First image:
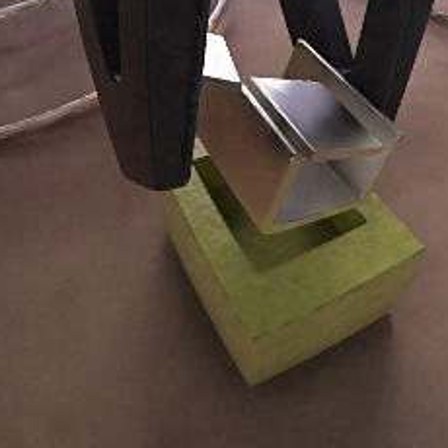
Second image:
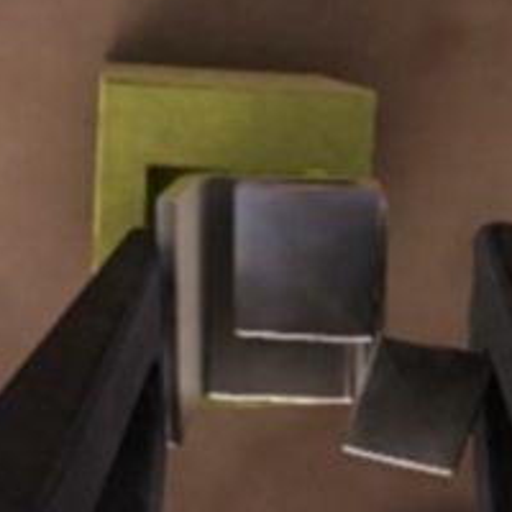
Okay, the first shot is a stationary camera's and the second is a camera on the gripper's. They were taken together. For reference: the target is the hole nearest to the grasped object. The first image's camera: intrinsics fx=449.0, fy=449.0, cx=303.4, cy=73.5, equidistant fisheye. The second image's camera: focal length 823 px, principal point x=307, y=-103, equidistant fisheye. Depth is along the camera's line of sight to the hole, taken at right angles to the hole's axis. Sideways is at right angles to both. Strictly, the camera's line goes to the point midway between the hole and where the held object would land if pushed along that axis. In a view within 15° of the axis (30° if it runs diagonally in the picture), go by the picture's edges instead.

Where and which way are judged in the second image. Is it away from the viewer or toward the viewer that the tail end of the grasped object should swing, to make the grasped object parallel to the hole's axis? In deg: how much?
Away, 10°

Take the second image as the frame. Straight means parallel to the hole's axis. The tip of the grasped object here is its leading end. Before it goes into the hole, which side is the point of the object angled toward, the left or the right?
It's angled toward the right.

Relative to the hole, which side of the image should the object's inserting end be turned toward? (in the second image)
Left

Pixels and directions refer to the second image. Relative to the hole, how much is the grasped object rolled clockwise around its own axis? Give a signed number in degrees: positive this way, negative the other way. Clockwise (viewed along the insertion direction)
-3

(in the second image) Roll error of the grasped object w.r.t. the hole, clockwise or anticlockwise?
Anticlockwise

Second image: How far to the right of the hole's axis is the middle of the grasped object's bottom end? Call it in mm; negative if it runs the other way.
4.5

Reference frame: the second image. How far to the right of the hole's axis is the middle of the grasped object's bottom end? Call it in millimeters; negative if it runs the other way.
4.5
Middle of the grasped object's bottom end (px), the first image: x=268, y=161
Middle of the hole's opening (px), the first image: x=275, y=191
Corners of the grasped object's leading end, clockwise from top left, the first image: x=179, y=114, x=274, y=106, x=361, y=206, x=258, y=239
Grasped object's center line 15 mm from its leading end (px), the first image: x=295, y=98
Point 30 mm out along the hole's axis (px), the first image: x=287, y=81
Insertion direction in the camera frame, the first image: [-0.11, 0.82, 0.57]
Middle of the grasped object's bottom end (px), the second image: x=279, y=289
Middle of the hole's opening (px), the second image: x=232, y=273
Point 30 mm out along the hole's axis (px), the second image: x=275, y=352
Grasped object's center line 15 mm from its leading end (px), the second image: x=272, y=326
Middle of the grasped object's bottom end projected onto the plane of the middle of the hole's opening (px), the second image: x=259, y=259
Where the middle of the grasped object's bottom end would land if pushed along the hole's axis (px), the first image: x=264, y=205
